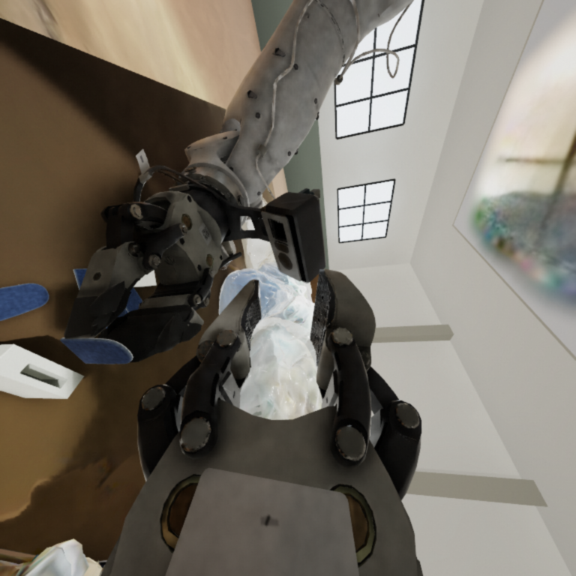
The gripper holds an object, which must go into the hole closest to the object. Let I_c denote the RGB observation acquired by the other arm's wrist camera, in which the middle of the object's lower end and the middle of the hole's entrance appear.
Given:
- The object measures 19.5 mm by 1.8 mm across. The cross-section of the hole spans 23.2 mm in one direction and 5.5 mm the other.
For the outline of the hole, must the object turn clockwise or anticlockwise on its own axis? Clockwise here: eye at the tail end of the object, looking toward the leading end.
anticlockwise

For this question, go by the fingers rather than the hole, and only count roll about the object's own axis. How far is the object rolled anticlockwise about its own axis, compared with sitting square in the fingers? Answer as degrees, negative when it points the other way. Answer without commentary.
-12

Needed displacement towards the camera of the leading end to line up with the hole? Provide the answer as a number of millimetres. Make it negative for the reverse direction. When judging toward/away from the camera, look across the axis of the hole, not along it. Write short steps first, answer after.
Leading end at (74, 351), hole at (45, 376)
Gap along the axis ≈ 26.7 mm
Pushed straight in, it lands at (37, 352)
Its miss has a component of 16.7 px nearer to the camera
Scale that way ≈ 2.26 px/mm
Offset = 16.7 / 2.26 = 7.4 mm
Answer: -7.4
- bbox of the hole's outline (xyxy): [19, 363, 68, 388]
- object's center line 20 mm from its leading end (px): (102, 351)
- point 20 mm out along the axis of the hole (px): (72, 376)
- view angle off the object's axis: 32 degrees
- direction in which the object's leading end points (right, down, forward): [-0.97, 0.05, 0.22]
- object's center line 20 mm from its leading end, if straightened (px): (104, 350)
